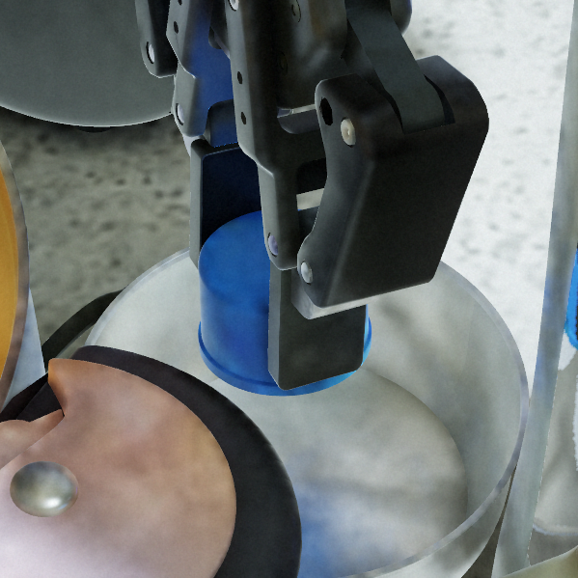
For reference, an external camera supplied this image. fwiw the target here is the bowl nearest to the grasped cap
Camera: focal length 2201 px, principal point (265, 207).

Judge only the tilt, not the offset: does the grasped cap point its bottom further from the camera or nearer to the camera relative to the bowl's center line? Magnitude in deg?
Nearer, 10°
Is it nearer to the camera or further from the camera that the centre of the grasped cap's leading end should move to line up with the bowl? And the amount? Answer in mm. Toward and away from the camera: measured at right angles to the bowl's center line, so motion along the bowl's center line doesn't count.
Nearer, 10 mm
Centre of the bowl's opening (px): (299, 391)
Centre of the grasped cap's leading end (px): (284, 339)
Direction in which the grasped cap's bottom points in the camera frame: [0.04, 0.80, 0.60]
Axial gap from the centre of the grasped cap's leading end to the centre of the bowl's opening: 8 mm
